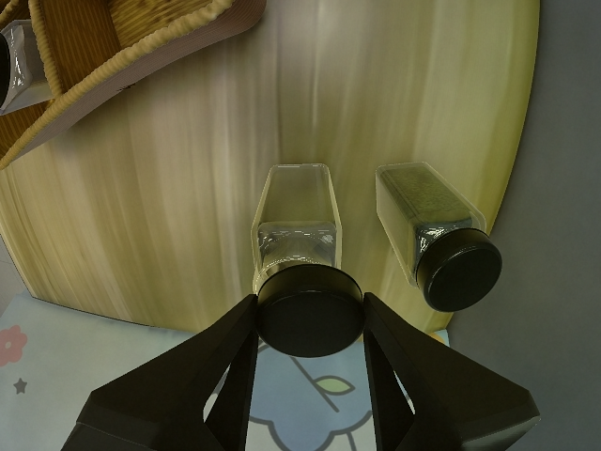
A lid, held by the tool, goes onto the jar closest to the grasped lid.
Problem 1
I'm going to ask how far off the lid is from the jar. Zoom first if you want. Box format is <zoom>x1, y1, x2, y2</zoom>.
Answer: <zoom>190, 160, 390, 360</zoom>
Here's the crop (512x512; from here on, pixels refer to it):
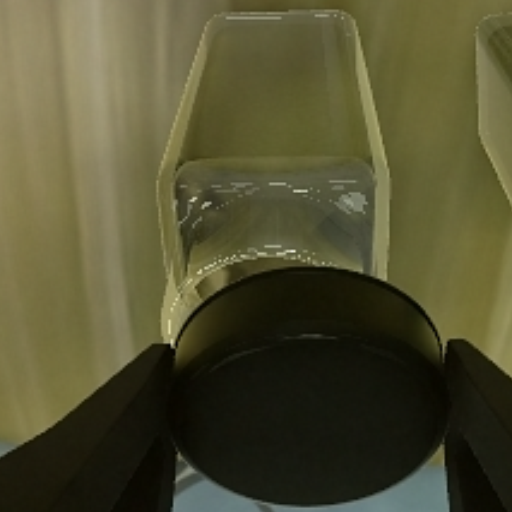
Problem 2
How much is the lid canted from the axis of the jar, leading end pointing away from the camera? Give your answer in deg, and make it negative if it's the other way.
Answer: 1
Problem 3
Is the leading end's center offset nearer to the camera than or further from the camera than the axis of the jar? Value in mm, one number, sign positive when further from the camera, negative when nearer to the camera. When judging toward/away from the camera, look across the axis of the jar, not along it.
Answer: 2.0
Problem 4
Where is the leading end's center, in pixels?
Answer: [307, 370]
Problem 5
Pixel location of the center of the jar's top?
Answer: [273, 335]
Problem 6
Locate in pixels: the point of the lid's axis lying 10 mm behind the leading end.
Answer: [308, 417]
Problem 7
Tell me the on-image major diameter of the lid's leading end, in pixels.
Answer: 271
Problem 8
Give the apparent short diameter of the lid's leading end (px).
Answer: 188
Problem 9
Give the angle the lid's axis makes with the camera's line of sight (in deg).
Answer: 46
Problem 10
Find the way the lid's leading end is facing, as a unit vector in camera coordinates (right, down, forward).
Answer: [0.01, -0.50, 0.87]
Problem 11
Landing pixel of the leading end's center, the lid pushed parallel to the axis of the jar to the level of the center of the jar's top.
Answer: [307, 344]
